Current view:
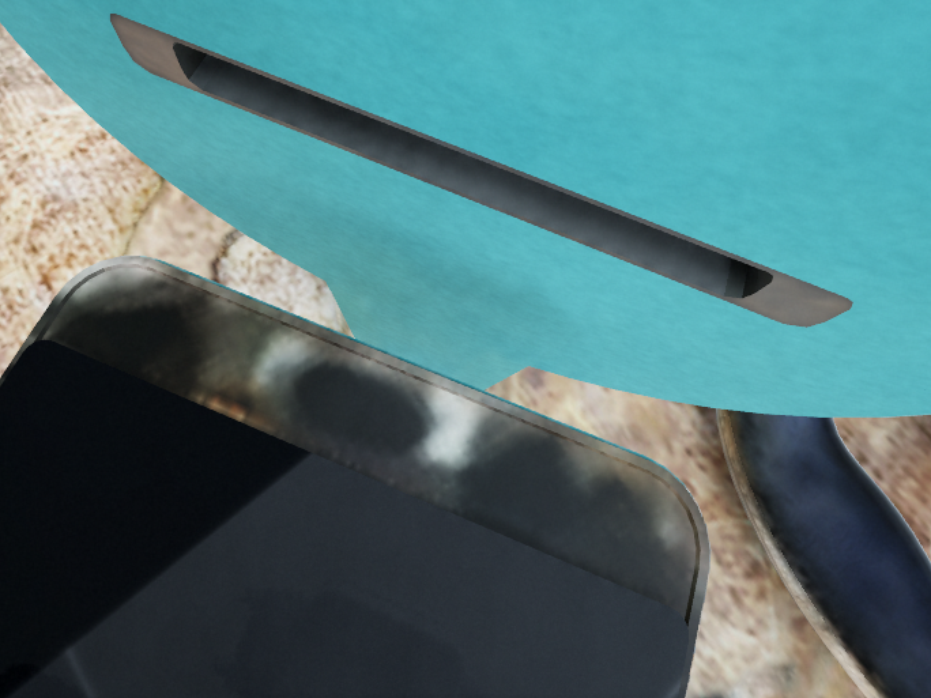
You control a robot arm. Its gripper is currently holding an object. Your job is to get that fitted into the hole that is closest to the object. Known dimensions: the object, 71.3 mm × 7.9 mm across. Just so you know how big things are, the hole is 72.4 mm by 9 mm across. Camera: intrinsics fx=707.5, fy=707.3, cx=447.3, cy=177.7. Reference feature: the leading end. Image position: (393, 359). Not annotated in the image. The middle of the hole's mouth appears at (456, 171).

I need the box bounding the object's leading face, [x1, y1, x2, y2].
[125, 245, 687, 476]
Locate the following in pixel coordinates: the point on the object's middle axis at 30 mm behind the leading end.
(261, 671)
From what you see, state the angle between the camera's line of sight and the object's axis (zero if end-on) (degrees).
79°
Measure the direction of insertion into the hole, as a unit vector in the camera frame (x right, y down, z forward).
[0.37, -0.81, 0.46]
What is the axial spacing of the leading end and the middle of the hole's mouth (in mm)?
21 mm
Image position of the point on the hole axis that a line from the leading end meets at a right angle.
(379, 341)
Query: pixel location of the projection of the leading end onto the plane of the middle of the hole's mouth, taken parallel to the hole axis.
(464, 196)
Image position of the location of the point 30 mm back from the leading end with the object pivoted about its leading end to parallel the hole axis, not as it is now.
(256, 671)
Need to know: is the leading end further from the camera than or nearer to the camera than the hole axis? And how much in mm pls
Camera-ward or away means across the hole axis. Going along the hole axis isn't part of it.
further, 5 mm
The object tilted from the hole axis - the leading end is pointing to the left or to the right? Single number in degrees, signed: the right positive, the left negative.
-1
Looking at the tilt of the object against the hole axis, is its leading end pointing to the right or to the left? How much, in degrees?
left, 1°
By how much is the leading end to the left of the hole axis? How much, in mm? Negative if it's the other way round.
-2
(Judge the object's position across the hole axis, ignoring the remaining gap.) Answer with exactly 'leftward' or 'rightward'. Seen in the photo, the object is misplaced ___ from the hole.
rightward
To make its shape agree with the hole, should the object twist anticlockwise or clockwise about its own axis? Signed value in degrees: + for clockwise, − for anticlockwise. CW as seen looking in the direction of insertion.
2
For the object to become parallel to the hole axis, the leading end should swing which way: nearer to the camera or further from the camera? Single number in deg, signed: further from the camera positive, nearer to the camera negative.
1
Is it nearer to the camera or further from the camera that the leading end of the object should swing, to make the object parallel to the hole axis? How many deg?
further, 1°
